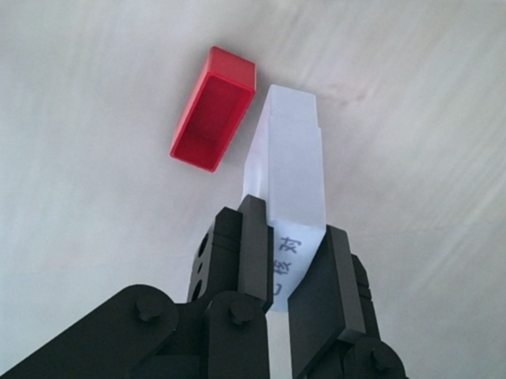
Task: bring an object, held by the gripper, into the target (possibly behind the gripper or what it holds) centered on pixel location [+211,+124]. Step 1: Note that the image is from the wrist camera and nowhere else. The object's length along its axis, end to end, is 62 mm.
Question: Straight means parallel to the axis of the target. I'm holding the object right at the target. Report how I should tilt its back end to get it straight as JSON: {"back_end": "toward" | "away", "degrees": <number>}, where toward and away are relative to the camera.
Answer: {"back_end": "toward", "degrees": 4}
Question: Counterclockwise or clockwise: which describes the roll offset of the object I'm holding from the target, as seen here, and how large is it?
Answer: Counterclockwise, 10°.
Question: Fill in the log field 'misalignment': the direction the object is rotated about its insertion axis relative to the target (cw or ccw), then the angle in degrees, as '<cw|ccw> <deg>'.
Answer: ccw 10
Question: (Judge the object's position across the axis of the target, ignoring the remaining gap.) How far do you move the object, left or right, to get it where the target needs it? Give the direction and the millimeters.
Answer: 23.0 mm left
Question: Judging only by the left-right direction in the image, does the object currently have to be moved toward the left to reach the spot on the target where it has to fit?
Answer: Yes
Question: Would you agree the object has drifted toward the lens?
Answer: Yes
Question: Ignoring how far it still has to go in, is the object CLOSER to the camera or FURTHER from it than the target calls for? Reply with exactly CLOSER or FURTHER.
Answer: CLOSER
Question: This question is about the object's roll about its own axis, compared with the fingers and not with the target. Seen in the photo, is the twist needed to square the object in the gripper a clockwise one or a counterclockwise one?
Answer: It's a clockwise twist.
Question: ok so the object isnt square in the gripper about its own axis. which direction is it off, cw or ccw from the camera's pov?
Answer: ccw
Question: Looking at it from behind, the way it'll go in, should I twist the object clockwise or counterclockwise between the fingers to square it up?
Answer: clockwise
